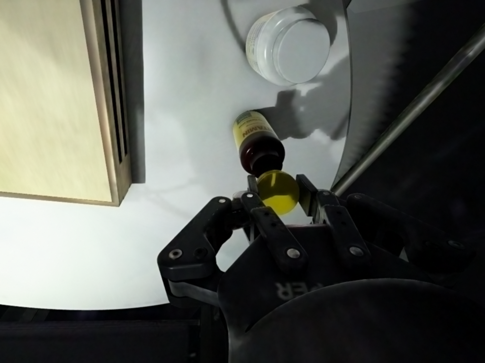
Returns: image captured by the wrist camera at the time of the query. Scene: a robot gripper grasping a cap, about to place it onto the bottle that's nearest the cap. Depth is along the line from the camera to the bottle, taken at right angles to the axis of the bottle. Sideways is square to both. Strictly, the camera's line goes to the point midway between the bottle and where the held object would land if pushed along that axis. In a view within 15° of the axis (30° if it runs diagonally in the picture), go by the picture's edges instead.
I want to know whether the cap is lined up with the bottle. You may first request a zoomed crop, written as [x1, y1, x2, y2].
[220, 140, 320, 240]
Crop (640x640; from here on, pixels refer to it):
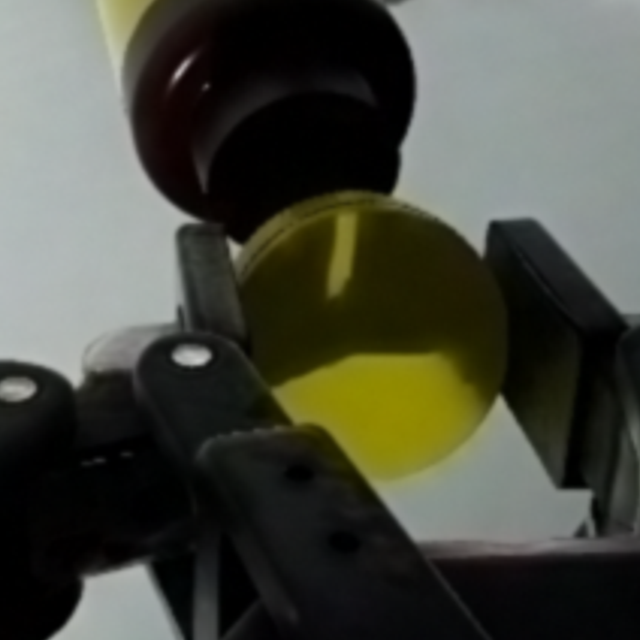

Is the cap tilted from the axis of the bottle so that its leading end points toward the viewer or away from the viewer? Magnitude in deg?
away, 27.5°

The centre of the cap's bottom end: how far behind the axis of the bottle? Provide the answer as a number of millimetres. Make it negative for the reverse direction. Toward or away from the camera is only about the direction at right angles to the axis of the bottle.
7.9

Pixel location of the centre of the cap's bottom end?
(349, 324)

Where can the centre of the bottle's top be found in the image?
(303, 178)

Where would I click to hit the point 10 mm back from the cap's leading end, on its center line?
(363, 341)

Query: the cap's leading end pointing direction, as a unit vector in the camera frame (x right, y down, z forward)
[-0.02, -0.19, 0.98]

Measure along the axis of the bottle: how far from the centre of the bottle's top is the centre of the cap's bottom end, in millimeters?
26.9 mm

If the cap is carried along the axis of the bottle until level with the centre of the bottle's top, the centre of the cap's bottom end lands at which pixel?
(305, 219)
